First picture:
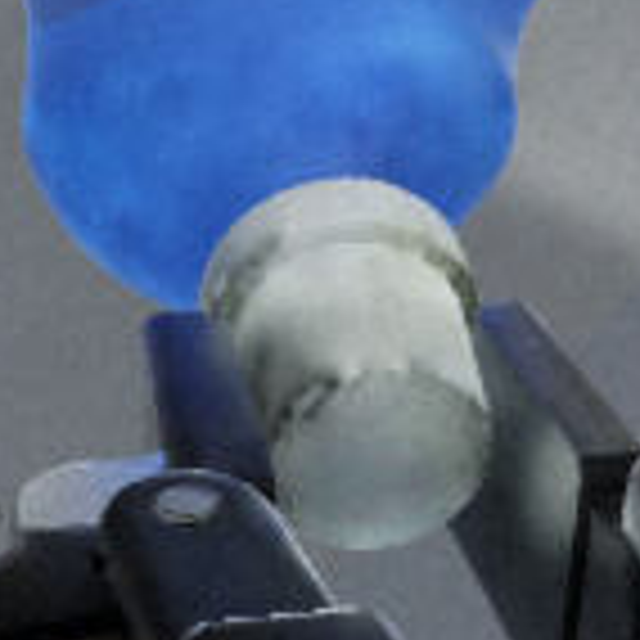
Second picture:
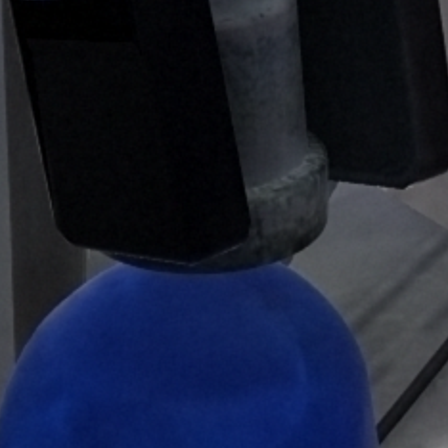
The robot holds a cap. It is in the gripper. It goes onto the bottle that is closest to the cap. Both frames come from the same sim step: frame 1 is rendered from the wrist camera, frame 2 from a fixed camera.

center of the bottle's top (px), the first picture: [276, 261]
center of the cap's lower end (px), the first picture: [333, 295]
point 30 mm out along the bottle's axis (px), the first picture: [254, 516]
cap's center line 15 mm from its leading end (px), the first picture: [360, 392]
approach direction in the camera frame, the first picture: [0.20, -0.72, 0.66]
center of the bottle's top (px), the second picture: [189, 320]
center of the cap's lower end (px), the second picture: [203, 219]
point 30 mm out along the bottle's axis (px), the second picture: [196, 96]
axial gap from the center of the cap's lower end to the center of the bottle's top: 0.76 cm
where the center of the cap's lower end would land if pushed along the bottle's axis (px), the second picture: [201, 273]
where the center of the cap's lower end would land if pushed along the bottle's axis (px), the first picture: [335, 235]

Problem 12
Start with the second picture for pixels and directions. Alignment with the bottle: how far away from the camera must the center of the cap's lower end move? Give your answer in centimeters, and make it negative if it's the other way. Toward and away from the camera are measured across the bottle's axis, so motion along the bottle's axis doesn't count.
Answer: -0.69

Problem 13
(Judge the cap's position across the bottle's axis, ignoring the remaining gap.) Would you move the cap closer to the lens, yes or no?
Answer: Yes

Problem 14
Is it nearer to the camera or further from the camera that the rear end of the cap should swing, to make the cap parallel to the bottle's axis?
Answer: nearer

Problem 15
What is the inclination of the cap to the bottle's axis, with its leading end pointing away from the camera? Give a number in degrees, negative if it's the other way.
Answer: -18

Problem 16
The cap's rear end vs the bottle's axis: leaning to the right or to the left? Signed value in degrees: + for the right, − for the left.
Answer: -3

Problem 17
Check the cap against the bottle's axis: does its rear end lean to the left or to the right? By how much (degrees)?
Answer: 3 degrees left
